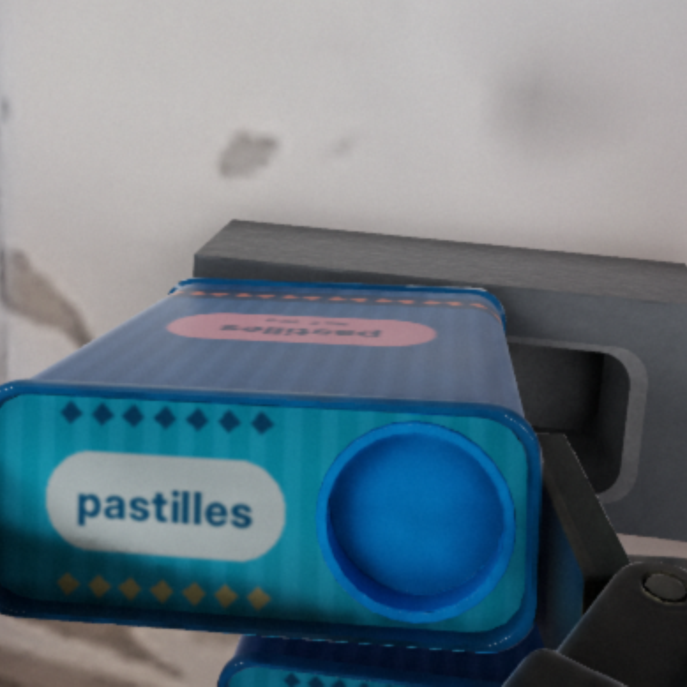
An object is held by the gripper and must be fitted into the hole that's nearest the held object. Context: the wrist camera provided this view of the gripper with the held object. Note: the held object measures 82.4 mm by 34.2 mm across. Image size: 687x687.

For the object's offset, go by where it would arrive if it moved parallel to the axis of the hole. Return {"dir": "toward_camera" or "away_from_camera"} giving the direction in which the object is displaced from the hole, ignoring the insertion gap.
{"dir": "toward_camera"}

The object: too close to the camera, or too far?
Too close

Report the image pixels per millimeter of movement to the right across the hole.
4.1

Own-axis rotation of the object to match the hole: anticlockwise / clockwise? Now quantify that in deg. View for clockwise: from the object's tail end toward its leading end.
clockwise, 4 degrees

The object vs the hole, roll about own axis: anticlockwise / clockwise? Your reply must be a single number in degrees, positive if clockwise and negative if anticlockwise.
-4

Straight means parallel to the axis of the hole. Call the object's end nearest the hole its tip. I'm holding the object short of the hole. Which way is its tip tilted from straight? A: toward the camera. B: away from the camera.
B

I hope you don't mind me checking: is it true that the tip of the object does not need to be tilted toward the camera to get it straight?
No

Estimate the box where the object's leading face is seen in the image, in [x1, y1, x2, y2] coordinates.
[166, 277, 505, 430]

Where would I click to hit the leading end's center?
(332,352)

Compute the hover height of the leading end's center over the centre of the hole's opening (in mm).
3.6 mm

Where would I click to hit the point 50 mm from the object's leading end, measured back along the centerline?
(297,418)

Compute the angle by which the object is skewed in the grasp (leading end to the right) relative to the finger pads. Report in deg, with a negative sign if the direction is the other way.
7

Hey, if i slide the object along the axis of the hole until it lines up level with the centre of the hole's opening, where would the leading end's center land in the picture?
(334,347)

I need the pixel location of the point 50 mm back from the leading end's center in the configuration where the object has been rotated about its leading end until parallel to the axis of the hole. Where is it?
(296,449)

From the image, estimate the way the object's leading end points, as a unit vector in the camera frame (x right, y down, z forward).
[0.10, 0.00, 1.00]

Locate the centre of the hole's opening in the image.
(449,408)
